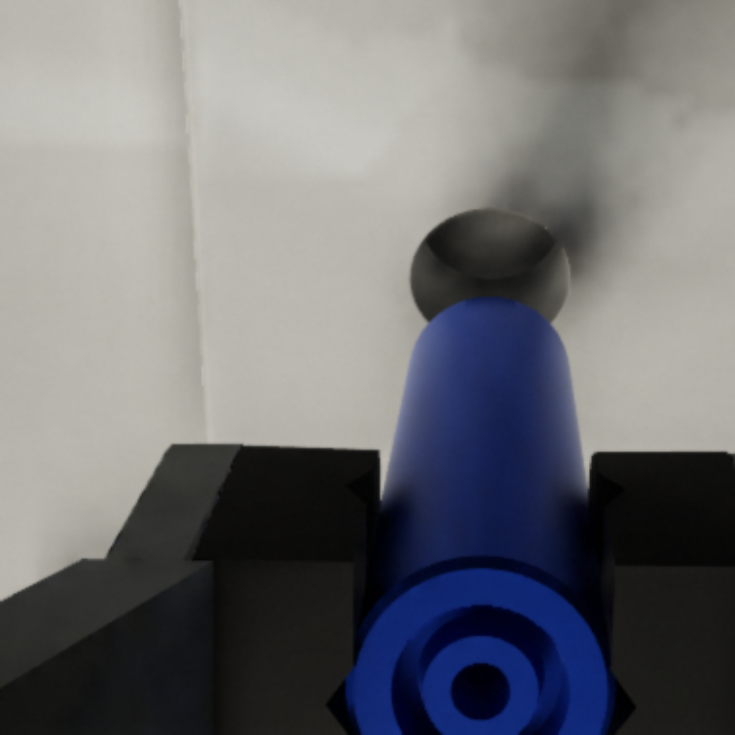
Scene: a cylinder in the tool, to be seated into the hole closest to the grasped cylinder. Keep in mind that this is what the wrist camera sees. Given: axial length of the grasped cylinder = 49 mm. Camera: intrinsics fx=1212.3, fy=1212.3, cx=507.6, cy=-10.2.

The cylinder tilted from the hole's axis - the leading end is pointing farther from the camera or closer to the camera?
farther
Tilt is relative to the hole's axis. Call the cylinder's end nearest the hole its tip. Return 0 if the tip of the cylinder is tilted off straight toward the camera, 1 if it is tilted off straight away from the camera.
1
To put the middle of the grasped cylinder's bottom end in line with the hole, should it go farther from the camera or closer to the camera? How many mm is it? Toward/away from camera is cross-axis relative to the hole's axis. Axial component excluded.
closer, 5 mm
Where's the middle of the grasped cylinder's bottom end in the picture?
(489,374)
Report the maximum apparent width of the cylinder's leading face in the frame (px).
161 px
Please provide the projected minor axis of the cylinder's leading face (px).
157 px
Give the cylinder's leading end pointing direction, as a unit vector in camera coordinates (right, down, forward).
[-0.01, -0.07, 1.00]
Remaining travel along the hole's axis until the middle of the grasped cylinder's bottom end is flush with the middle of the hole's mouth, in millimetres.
10 mm
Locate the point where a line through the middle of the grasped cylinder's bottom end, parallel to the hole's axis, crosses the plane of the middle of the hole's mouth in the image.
(489,316)
